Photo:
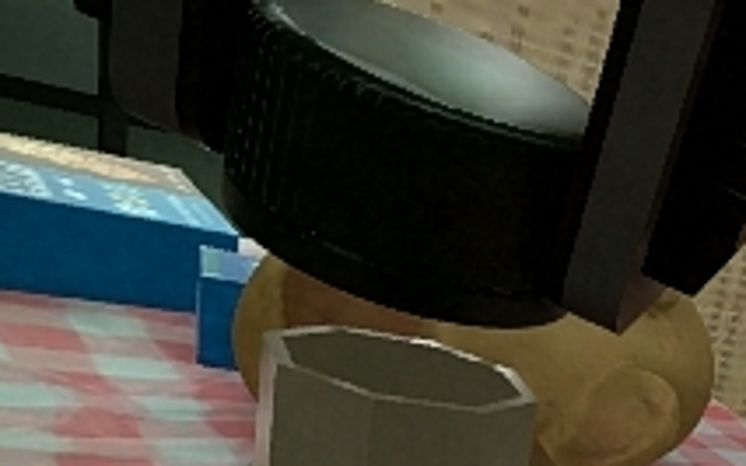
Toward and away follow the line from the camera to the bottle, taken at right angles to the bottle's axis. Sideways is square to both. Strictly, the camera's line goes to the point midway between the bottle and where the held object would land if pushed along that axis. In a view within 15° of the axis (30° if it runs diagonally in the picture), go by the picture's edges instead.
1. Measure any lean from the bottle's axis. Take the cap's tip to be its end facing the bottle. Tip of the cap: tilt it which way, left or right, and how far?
4° to the right
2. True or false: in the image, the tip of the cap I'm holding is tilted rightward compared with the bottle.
False
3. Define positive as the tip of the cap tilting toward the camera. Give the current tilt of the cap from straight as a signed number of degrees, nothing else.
-11
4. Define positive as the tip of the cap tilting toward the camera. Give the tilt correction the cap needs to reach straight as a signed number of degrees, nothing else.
11
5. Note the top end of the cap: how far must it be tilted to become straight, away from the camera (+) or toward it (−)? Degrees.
11°
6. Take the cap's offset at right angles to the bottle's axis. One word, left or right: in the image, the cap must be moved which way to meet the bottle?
right
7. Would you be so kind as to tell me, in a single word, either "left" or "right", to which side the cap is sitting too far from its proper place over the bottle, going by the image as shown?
left
